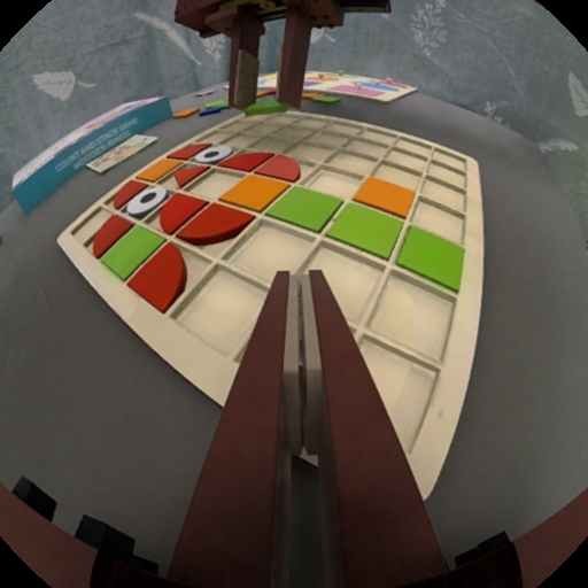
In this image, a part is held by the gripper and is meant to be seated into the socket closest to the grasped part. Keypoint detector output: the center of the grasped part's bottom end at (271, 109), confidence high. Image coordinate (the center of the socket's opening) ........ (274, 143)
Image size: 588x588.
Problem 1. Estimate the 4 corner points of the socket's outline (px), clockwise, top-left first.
(246, 147), (270, 134), (300, 139), (279, 153)
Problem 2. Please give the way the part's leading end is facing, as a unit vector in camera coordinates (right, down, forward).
[0.11, 0.60, 0.79]
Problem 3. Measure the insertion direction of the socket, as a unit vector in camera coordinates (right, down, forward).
[0.04, 0.58, 0.81]
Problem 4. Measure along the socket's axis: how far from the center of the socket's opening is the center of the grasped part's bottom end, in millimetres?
25.1 mm
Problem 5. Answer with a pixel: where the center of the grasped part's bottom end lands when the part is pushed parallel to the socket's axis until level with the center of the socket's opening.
(274, 143)
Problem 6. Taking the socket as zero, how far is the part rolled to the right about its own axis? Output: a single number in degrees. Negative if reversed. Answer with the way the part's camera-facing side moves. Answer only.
18
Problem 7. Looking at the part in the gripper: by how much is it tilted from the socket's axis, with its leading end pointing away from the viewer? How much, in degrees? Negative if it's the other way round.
-2
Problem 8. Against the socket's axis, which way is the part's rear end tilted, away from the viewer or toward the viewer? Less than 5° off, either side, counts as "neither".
neither
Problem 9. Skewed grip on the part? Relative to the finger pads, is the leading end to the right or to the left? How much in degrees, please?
Unclear from this view: somewhere between 12° left and 30° right. I'd look again from closer, or from another side.
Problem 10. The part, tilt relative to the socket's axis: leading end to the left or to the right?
right
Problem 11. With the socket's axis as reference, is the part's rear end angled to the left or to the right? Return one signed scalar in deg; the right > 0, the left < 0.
-4
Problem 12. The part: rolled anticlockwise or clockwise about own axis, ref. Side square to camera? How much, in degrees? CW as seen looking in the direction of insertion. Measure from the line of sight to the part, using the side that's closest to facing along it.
clockwise, 19°
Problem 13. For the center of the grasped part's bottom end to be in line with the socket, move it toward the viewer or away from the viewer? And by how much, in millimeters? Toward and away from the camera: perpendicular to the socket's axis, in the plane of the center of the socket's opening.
Can't tell exactly from this view: somewhere between 5.0 mm toward and 5.0 mm away. I'd look again from closer, or from another side.
